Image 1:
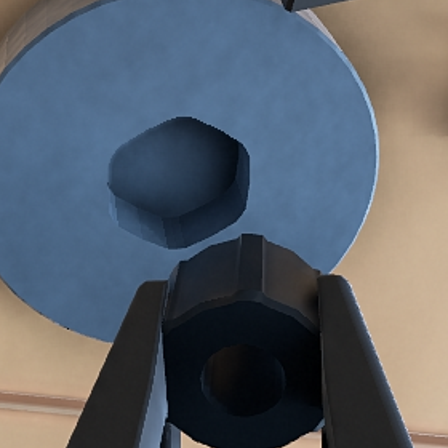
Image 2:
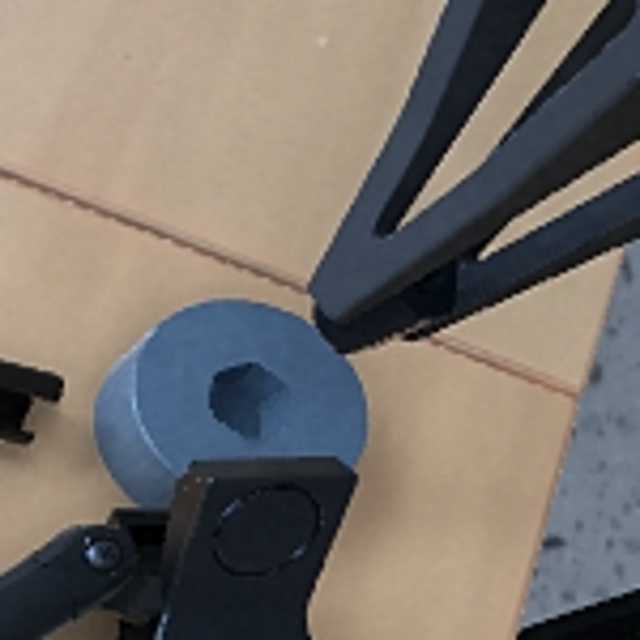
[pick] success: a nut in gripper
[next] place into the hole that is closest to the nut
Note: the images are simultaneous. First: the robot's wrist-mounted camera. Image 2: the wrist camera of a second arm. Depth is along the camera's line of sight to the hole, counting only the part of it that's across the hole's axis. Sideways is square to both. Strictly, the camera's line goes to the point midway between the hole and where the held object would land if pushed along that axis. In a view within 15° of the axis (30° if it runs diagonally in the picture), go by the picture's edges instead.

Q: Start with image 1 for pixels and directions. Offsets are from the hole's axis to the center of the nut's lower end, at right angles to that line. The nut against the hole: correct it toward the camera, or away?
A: toward the camera
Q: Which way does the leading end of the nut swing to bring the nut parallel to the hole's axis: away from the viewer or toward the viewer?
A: Toward
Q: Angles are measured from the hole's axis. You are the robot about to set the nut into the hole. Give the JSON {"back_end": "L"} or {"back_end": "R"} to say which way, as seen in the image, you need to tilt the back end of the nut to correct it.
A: {"back_end": "R"}
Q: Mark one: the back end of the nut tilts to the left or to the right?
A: left
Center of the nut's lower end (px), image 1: (247, 307)
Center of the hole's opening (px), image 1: (179, 185)
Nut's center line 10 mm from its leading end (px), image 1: (244, 352)
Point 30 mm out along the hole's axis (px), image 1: (208, 304)
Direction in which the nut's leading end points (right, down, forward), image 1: [0.03, -0.35, 0.94]
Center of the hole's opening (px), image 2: (251, 400)
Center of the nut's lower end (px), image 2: (344, 314)
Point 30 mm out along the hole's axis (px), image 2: (360, 321)
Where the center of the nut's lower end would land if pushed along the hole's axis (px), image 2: (233, 396)
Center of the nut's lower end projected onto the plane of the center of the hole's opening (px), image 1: (210, 185)
